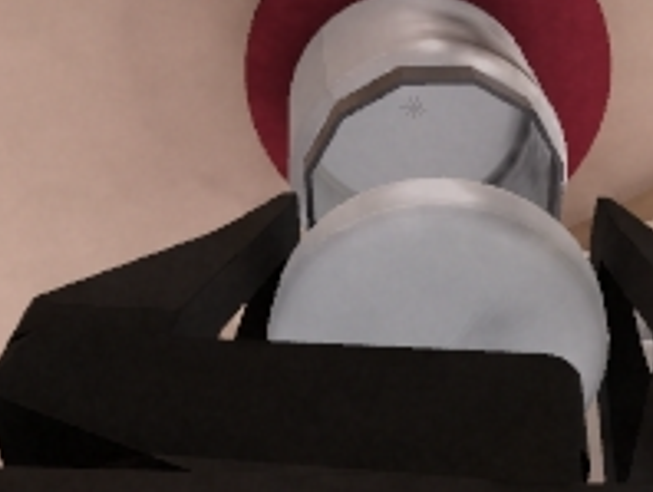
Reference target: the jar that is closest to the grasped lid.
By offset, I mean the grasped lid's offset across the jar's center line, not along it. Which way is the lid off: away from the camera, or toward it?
away
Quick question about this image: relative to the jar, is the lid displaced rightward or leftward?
It's displaced leftward.
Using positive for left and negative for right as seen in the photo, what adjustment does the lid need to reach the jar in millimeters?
-5 mm
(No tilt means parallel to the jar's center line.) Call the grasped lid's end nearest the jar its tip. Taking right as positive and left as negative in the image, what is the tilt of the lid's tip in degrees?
8°
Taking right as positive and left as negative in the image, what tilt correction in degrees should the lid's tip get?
-8°
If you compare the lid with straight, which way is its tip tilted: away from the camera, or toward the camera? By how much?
Away from the camera, 3 degrees
